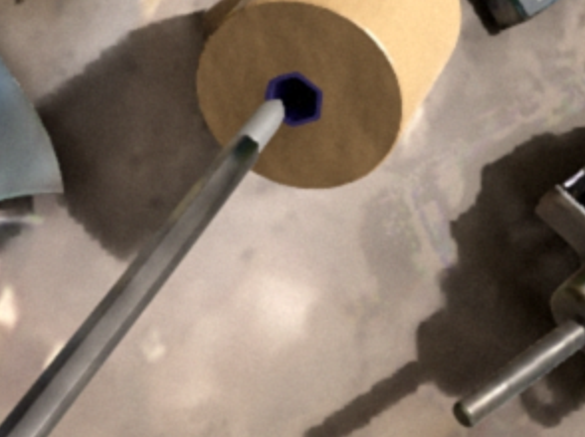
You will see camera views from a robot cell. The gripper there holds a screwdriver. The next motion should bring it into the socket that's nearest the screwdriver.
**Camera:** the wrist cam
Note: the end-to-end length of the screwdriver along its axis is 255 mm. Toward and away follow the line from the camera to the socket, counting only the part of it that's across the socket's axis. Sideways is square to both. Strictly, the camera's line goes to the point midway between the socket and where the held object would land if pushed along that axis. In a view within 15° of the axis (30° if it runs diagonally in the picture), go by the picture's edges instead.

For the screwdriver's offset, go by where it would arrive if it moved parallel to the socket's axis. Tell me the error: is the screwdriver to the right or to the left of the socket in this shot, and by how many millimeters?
To the left, 2.3 millimeters
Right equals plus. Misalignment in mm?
-2.3 mm
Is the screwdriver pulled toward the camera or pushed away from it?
pulled
